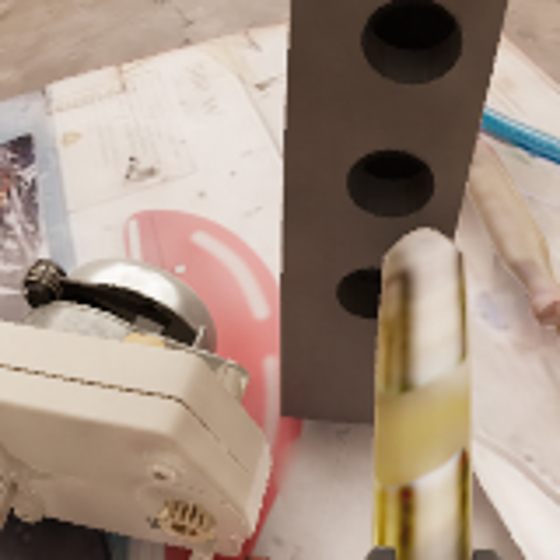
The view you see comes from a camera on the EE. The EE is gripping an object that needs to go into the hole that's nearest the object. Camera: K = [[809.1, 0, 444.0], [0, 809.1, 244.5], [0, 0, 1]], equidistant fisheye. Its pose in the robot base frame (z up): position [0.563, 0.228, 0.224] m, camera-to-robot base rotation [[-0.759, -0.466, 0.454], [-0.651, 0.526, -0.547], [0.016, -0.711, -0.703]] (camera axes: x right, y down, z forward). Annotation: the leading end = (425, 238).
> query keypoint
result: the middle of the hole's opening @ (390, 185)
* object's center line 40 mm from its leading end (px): (423, 464)
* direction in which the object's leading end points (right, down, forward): [0.00, -0.81, 0.58]
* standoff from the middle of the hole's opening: 14.1 mm
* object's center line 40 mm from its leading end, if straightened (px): (425, 443)
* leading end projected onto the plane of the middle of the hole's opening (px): (425, 184)
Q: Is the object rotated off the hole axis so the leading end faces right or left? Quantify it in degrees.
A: 0 deg
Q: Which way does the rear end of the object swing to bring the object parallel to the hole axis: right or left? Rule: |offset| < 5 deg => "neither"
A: neither
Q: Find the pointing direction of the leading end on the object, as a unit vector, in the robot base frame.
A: [0.65, -0.74, 0.17]
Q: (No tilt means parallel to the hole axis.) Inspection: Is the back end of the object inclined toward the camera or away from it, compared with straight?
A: The back end is inclined 10° away from the camera.
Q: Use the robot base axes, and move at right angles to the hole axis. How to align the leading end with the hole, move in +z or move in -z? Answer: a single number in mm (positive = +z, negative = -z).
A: -0.1
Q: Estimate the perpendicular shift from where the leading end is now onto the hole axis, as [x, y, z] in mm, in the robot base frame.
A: [4.8, 4.2, -0.1]
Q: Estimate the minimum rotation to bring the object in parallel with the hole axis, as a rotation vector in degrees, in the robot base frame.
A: [7, 7, 1]
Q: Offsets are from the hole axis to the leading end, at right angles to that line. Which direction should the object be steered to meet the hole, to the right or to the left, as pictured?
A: It should be steered to the left.
